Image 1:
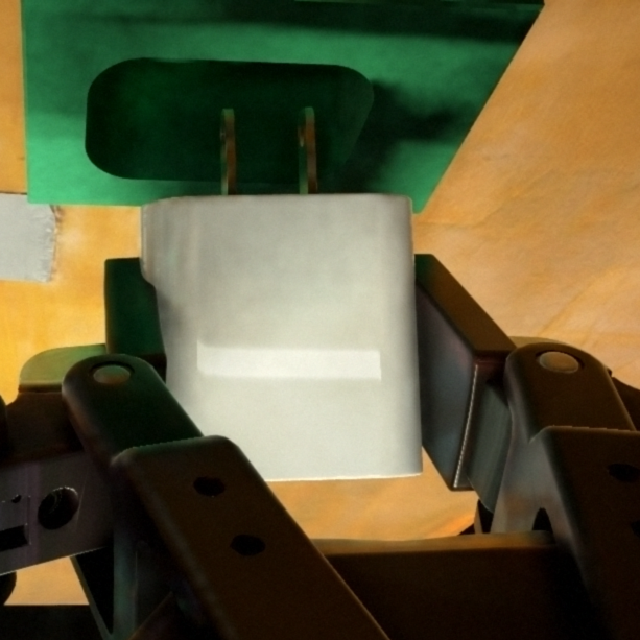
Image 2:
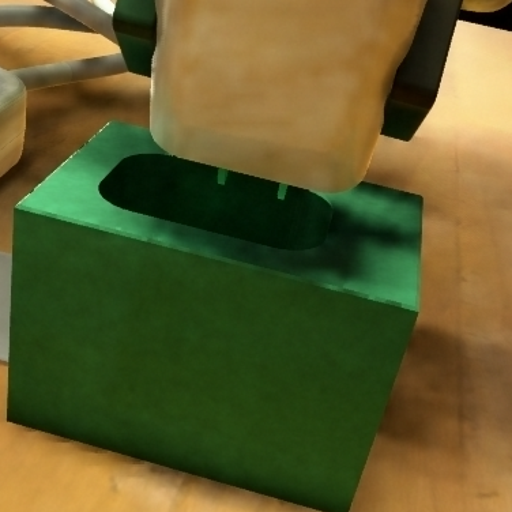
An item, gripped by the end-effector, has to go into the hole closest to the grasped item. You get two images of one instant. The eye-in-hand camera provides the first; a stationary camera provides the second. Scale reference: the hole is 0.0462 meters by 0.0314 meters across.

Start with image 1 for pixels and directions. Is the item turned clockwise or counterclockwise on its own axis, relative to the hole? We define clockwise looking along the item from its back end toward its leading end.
counterclockwise

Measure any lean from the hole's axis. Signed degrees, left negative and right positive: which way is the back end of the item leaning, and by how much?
-3°

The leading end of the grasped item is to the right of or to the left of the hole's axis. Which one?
right

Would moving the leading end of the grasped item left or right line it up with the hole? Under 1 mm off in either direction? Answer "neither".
left

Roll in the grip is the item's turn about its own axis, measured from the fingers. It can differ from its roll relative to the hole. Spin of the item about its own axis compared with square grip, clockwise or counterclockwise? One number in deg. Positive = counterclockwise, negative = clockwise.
1

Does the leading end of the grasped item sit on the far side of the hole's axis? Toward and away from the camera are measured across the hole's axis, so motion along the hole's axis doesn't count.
no

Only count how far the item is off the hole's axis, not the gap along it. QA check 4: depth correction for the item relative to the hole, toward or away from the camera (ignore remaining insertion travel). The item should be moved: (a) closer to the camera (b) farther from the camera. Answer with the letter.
b

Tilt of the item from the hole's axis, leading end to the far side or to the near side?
near side
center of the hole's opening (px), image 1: x=224, y=126
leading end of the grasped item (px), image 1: x=266, y=110
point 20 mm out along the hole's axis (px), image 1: x=232, y=228
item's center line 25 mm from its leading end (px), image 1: x=271, y=265
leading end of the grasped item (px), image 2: x=252, y=185
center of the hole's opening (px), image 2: x=218, y=197
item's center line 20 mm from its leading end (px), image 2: x=266, y=111
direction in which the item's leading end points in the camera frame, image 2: [-0.10, 0.55, 0.83]
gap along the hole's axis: 1.7 mm
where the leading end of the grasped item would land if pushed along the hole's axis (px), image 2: x=250, y=192
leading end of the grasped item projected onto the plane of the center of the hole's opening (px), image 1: x=265, y=101

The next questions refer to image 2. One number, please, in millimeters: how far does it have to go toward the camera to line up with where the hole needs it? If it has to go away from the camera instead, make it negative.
+5.8 mm

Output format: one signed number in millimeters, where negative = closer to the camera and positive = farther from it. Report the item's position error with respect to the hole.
5.8
